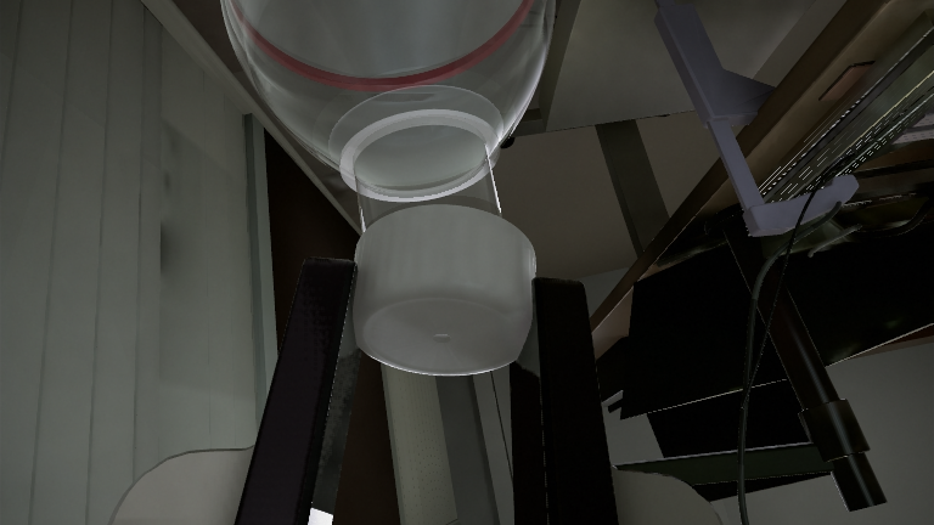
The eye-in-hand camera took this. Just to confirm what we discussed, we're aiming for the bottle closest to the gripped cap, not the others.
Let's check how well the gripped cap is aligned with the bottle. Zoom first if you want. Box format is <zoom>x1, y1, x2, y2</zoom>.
<zoom>210, 80, 640, 510</zoom>
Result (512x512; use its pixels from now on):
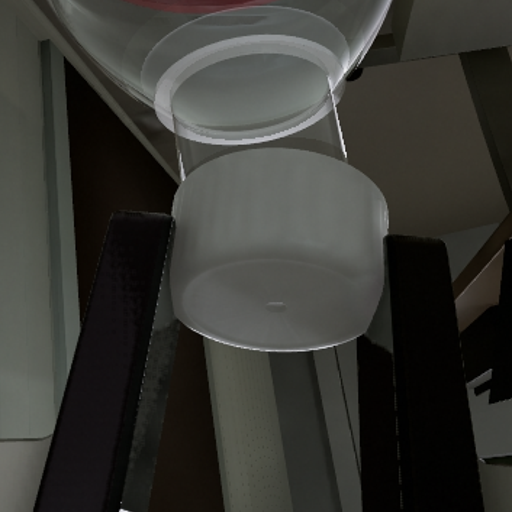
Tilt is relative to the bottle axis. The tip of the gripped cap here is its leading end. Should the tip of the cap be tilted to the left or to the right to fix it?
The tip should be tilted to the left.
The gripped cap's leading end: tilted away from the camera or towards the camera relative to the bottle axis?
Away
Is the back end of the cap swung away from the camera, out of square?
No
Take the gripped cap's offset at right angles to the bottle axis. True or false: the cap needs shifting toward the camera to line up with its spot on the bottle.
False
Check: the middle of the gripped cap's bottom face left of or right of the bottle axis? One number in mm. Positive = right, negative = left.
1
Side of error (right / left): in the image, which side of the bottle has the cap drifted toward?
Right
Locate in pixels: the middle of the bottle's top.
[252, 101]
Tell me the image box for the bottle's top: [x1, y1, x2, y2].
[154, 42, 346, 147]
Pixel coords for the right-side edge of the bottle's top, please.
[347, 85]
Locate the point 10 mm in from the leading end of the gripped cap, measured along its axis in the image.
[277, 286]
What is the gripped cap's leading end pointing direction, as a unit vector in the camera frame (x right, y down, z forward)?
[0.02, -0.81, 0.58]
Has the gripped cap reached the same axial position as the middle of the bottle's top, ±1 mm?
No
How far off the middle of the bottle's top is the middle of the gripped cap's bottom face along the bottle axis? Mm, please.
22 mm
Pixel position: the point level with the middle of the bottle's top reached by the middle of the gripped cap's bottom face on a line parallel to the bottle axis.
[255, 74]
